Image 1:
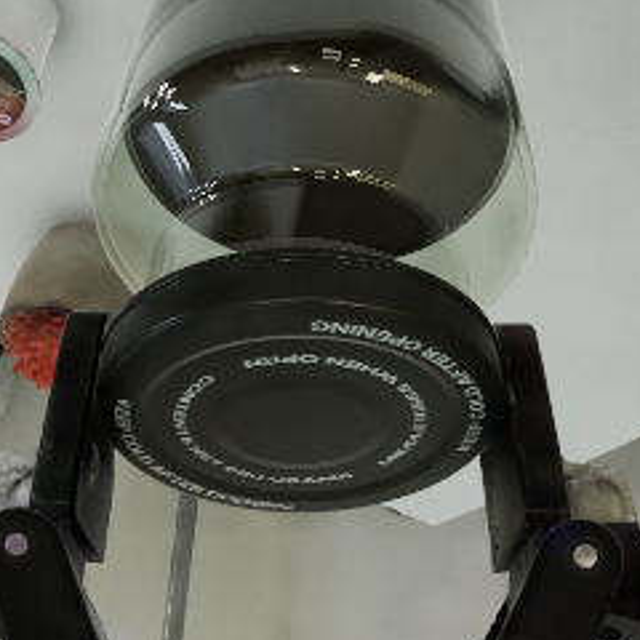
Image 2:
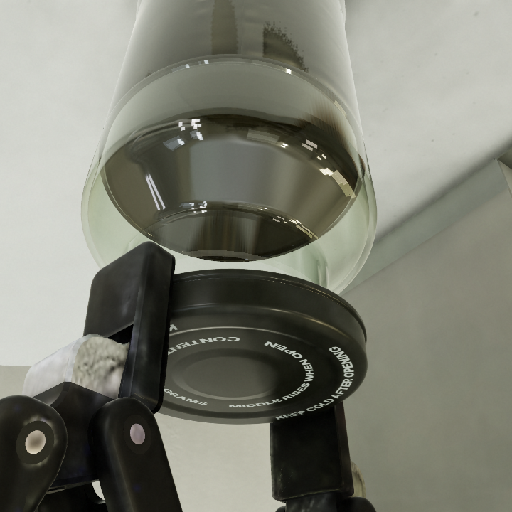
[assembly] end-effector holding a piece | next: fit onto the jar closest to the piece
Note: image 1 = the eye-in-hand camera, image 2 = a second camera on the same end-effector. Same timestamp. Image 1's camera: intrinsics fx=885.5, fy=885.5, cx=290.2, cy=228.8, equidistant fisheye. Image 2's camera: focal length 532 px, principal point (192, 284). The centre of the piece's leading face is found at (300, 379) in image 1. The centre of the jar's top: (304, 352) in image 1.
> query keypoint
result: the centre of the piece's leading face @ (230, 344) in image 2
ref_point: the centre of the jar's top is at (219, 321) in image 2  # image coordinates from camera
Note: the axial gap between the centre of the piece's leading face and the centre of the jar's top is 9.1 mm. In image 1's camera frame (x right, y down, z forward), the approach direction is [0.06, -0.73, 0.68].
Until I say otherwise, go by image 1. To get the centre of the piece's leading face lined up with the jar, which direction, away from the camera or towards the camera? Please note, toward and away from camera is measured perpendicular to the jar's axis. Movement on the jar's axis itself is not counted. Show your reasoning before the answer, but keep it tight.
Image 1: leading end at (300, 379), jar at (304, 352)
Image 2: leading end at (230, 344), jar at (219, 321)
Let g be the gap along the axis, d the offset away from image 1's camera, and s the offset to the right in image 1
s ≈ -0.4 mm
In image 1 it looks 4.6 mm out along the axis: 0.82 g + 0.58 d = 4.6
In image 2 it looks 3.3 mm across the axis (right is positive): -0.73 d + 0.68 s = 3.3
Solving: g = 9.1 mm, d = -4.9 mm
Answer: away

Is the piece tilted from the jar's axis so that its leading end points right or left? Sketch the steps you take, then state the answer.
Leading end at (300, 379)
10 mm back along its center line: (299, 431)
If it were straight, that would be at (296, 430)
The difference has a component of 3.6 px right
At about 6.23 px/mm, that's 3.6 / 6.23 = 0.6 mm
Its rear end leans asin(0.6 / 10) = 3° that way, so its leading end points left
Answer: left
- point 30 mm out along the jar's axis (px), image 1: (293, 504)
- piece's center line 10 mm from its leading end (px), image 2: (230, 379)
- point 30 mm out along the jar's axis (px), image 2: (212, 425)
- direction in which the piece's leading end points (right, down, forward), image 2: [0.05, -0.82, 0.57]
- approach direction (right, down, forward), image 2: [0.09, -0.79, 0.60]
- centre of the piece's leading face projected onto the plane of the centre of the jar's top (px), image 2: (232, 315)
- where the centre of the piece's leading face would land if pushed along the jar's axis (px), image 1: (303, 335)

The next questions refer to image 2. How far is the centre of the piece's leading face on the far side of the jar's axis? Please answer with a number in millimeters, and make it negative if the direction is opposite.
-3.6

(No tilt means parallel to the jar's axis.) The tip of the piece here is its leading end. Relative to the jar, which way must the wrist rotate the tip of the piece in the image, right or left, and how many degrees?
Right, 2 degrees
